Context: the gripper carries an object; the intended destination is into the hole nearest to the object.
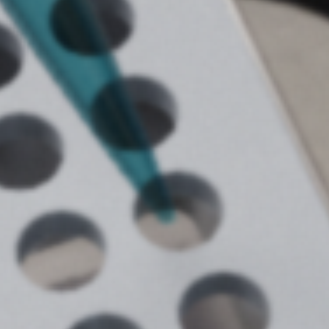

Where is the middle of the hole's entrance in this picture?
[178, 211]
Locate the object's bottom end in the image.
[167, 217]
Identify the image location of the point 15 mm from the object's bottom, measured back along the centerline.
[110, 114]
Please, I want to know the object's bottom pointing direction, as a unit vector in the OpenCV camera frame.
[0.29, 0.41, 0.86]
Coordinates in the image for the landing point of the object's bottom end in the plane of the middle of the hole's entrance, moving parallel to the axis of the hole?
[168, 225]
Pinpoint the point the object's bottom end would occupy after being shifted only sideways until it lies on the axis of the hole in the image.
[178, 203]
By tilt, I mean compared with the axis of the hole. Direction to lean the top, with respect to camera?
Toward the camera.
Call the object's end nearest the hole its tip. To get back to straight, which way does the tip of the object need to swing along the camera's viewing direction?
Away from the camera
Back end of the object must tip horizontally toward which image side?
Right
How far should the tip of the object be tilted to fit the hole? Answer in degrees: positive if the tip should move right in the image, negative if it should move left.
-17°
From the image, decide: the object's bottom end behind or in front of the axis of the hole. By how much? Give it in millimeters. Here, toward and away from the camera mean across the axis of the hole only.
In front, 1.4 mm
